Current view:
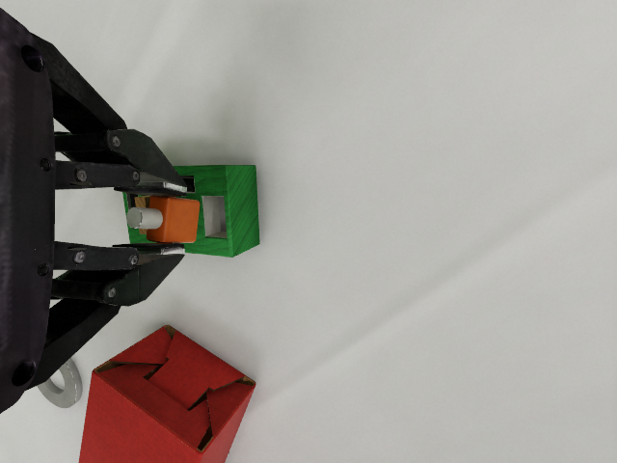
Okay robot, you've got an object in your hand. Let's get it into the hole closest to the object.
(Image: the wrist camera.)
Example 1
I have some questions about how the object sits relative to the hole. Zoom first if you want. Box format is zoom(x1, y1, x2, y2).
zoom(100, 140, 260, 300)
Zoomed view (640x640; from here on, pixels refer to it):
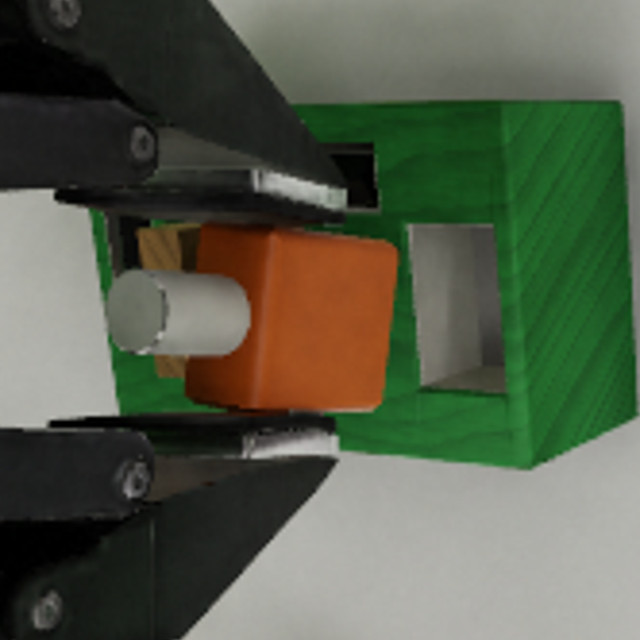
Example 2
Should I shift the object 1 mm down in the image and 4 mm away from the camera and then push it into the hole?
Not yet. That move goes the wrong way. Swing the object's tail end 12° down in the image, pivoting on its leading end. Twist it 5° counterclockwise, as seen from its tail end. Shift the object 1 mm down in the image and 4 mm toward the camera. Then guide it straight in.
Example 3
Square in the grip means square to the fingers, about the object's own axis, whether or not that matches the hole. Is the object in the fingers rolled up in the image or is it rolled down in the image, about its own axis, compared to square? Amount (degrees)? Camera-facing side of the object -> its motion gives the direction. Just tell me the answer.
down, 6°
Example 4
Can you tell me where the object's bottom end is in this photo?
(361, 322)
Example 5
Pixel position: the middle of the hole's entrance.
(453, 308)
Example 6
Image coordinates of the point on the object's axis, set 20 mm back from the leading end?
(247, 316)
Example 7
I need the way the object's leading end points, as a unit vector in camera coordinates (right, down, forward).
[0.36, 0.00, 0.93]
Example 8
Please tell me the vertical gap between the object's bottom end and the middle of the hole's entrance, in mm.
16 mm
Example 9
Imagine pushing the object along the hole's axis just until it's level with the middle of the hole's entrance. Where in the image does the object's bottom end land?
(433, 305)
